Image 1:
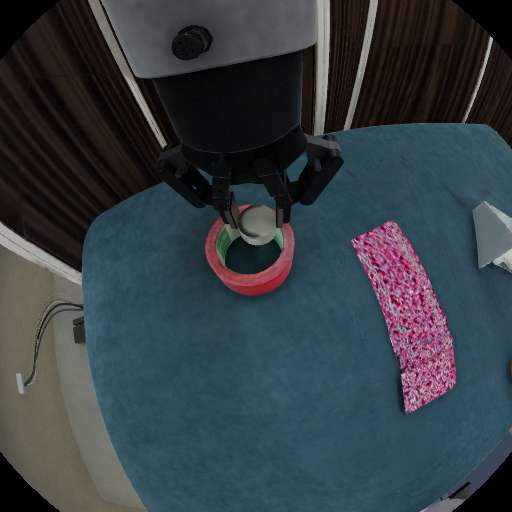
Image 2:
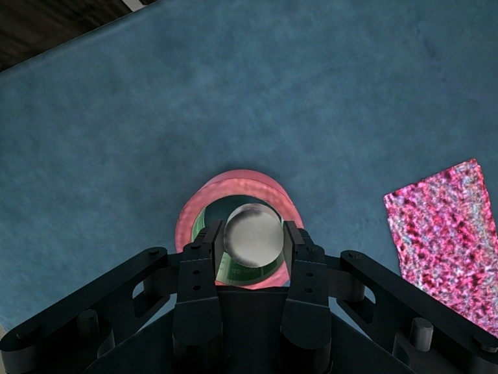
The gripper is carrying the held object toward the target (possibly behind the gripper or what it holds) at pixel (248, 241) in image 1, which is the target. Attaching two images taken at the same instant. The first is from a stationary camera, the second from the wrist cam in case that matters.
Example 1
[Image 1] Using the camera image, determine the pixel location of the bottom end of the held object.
(258, 228)
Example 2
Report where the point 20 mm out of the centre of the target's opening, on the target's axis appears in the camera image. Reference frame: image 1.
(246, 232)
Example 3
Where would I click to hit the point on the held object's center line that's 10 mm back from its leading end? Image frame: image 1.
(257, 224)
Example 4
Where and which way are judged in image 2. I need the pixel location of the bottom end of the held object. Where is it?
(253, 229)
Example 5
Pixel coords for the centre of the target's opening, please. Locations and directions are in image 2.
(239, 242)
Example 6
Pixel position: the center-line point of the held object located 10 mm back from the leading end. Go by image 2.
(253, 234)
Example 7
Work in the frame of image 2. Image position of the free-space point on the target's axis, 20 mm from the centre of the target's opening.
(237, 255)
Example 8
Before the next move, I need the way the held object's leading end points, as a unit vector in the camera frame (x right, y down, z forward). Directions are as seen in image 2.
[0.02, -0.19, 0.98]
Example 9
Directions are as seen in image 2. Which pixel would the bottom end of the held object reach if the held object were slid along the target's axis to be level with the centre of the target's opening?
(253, 227)
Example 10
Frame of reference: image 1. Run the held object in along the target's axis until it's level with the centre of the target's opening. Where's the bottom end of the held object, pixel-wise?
(258, 231)
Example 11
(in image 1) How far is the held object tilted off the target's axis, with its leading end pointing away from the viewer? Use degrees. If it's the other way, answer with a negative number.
-1
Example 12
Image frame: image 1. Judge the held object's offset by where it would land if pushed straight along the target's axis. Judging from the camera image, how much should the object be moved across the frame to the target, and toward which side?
13.3 mm toward the left
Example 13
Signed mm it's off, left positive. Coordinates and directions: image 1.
-13.3 mm
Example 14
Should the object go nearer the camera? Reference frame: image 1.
Yes
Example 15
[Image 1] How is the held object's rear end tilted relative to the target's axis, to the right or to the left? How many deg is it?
0 degrees
